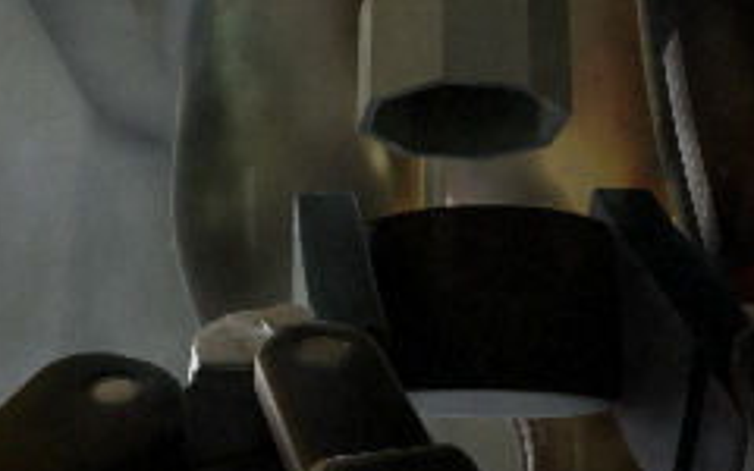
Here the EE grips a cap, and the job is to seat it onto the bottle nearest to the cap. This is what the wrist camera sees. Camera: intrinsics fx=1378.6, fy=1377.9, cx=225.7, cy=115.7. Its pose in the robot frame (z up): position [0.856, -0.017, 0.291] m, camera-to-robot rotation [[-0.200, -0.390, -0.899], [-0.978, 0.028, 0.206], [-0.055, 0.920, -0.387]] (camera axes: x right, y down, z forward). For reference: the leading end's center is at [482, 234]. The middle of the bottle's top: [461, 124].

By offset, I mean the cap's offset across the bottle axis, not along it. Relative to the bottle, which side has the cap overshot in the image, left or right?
Right

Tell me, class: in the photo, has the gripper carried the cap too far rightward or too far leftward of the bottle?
It has carried it too far rightward.

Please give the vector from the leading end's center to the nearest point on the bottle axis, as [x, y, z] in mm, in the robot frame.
[4.5, 2.2, 0.0]

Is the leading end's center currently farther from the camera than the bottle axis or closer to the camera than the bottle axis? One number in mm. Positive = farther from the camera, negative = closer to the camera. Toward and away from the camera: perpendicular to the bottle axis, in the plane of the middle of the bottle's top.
+4.4

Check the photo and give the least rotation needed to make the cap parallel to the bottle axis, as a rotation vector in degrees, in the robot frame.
[0, 6, 0]

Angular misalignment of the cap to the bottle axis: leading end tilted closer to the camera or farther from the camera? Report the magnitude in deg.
closer, 5.5 degrees

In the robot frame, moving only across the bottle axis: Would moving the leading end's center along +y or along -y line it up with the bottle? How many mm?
+y, 2.2 mm

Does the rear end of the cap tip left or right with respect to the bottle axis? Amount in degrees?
right, 0.2 degrees

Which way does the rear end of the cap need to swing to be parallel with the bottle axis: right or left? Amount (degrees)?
left, 0.2 degrees

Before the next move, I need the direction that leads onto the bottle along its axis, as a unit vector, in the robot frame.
[0.00, 0.00, -1.00]
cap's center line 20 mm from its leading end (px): [486, 406]
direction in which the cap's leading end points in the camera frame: [0.03, -0.95, 0.30]
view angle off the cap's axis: 77.3 degrees

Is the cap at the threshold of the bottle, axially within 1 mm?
no
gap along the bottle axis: 12.3 mm
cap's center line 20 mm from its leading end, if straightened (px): [485, 403]
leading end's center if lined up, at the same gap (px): [462, 222]
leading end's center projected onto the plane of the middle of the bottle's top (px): [480, 138]
